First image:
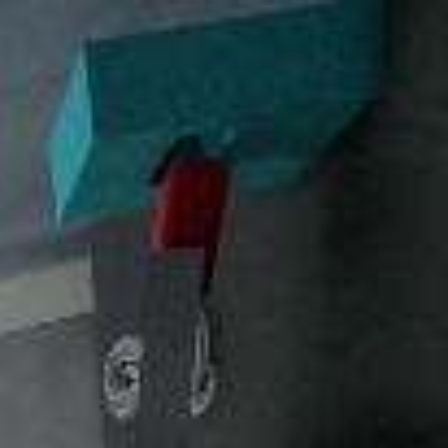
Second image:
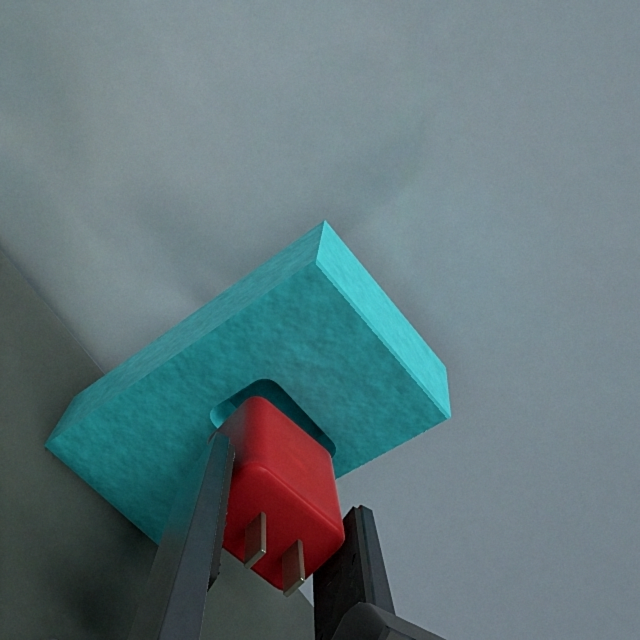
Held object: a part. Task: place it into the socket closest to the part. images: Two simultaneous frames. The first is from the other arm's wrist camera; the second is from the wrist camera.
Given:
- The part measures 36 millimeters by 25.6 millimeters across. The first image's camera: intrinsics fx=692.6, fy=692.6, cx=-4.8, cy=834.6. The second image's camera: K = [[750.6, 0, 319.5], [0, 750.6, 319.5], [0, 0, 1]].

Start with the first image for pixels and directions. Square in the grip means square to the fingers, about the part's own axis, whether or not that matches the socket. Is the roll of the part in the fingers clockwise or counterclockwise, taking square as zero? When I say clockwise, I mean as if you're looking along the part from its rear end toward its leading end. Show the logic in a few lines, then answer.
Across its leading end, its midline runs from (166, 172) to (223, 178)
Square in the fingers, that would run from (165, 175) to (224, 175)
So it's rolled about 12° clockwise
Final answer: Clockwise
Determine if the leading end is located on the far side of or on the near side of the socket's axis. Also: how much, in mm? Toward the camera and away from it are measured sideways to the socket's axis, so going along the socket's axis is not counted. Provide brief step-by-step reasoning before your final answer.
The first image: leading end at (194, 175), socket at (189, 158)
The second image: leading end at (269, 450), socket at (273, 433)
Let g be the gap along the axis, d the offset away from the first image's camera, and s the offset to the right in the first image
s ≈ 1.7 mm
In the first image it looks 5.8 mm out along the axis: 0.94 g + 0.34 d = 5.8
In the second image it looks 0.1 mm across the axis (right is positive): -0.96 d - 0.29 s = 0.1
Solving: g = 6.4 mm, d = -0.6 mm
Final answer: Near side, 0.6 mm
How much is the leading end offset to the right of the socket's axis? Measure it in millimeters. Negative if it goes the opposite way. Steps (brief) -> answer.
Leading end at (194, 175), socket at (189, 158)
Gap along the axis ≈ 6.4 mm
Pushed straight in, it lands at (193, 156)
Its miss has a component of 4.3 px right
Scale that way ≈ 2.52 px/mm
Offset = 4.3 / 2.52 = 1.7 mm
Final answer: 1.7
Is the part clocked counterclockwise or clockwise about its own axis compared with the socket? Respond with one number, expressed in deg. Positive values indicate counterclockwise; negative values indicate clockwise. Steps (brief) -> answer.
Across its leading end, its midline runs from (166, 172) to (223, 178)
Matched to the socket, that would run from (167, 170) to (221, 179)
So it's rolled about 8° counterclockwise
Final answer: 8
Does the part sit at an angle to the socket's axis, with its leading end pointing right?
Yes
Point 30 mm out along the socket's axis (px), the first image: (194, 242)
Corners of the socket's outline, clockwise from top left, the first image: (174, 137), (239, 126), (202, 177), (144, 187)
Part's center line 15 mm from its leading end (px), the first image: (187, 218)
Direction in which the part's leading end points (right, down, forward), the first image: [0.08, -0.91, -0.41]
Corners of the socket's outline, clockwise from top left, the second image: (203, 414), (267, 373), (342, 452), (278, 488)
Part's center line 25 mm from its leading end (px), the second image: (270, 490)
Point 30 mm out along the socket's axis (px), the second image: (259, 497)
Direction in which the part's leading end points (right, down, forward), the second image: [-0.07, -0.30, 0.95]
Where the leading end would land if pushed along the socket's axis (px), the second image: (272, 437)
